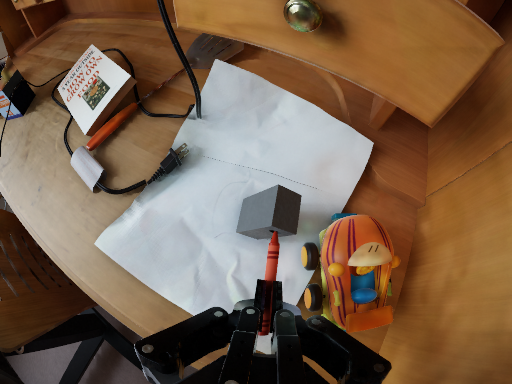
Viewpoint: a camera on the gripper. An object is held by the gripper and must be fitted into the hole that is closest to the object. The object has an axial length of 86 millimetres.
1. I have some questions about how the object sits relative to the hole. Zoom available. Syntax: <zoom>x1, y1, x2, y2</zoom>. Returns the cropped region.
<zoom>230, 190, 330, 290</zoom>
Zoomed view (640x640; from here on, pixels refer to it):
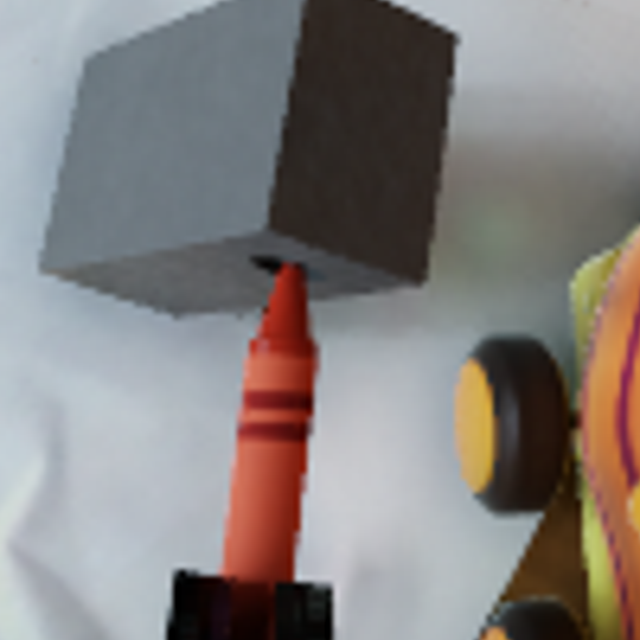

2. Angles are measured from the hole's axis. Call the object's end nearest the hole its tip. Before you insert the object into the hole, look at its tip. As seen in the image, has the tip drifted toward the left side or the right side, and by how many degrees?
The left side, 3.7 degrees

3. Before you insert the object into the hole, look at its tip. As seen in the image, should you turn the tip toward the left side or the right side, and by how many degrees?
The right side, 3.7 degrees

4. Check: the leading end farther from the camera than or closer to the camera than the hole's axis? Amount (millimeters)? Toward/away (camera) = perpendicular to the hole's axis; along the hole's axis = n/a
Can't tell exactly from this view: probably between 16.0 mm closer and 1.0 mm closer. A closer look or another angle would help.
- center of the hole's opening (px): [289, 269]
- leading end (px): [292, 265]
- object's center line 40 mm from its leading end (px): [258, 574]
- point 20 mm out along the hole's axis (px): [263, 414]
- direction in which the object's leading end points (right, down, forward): [0.12, -0.93, 0.35]
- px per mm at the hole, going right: 7.4
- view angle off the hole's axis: 76.2 degrees
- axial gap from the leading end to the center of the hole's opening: 1.3 mm
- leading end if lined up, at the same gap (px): [287, 278]
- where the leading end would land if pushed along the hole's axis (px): [294, 255]
